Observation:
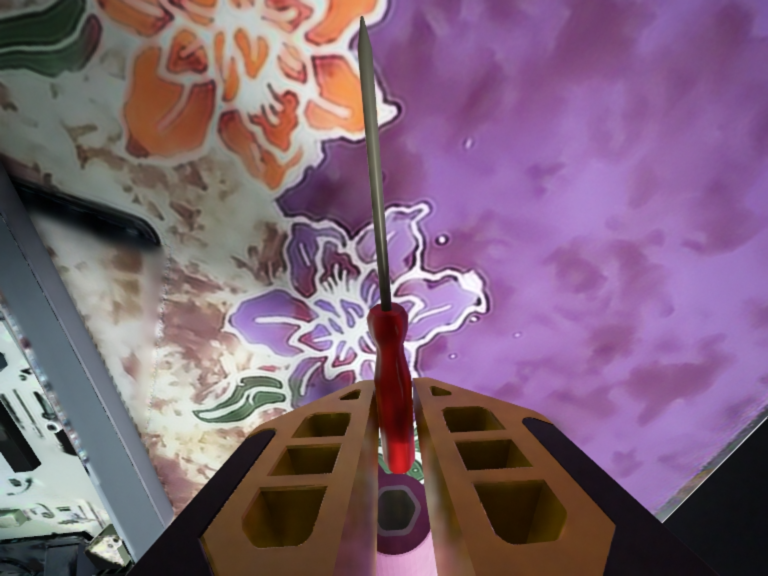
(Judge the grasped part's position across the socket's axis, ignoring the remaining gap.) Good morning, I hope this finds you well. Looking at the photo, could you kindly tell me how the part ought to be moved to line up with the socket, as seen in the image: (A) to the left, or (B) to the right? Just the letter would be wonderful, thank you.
A

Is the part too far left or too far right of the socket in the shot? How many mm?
Right, 4 mm

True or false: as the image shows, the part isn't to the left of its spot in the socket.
True

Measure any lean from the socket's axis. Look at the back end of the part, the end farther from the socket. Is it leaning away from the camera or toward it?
Toward it

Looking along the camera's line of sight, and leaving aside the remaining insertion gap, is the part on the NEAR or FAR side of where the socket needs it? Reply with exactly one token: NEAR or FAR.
FAR
